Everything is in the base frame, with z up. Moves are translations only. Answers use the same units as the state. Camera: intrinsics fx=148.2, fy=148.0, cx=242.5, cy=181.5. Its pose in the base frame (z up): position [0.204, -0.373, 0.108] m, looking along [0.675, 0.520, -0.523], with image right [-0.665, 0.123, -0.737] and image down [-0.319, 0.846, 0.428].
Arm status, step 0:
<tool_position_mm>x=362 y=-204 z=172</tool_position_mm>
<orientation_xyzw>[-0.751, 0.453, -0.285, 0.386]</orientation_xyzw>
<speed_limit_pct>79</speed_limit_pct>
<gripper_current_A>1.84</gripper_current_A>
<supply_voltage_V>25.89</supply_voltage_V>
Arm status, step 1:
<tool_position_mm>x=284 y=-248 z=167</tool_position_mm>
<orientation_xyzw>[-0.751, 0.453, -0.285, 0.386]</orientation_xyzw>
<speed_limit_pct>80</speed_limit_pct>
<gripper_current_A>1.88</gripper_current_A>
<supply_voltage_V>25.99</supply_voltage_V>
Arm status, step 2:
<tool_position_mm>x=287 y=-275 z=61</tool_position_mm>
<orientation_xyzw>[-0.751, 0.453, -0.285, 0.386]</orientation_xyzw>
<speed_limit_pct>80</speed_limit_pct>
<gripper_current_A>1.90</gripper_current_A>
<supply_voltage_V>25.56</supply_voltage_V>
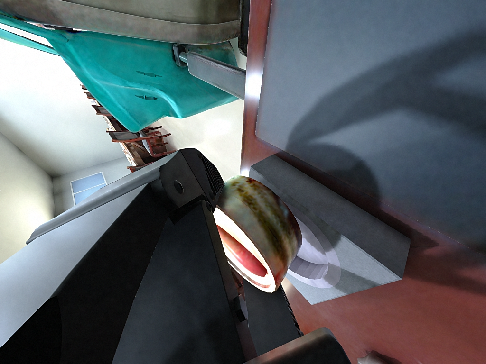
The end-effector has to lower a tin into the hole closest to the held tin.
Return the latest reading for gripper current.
1.90 A
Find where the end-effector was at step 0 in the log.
x=362 y=-204 z=172
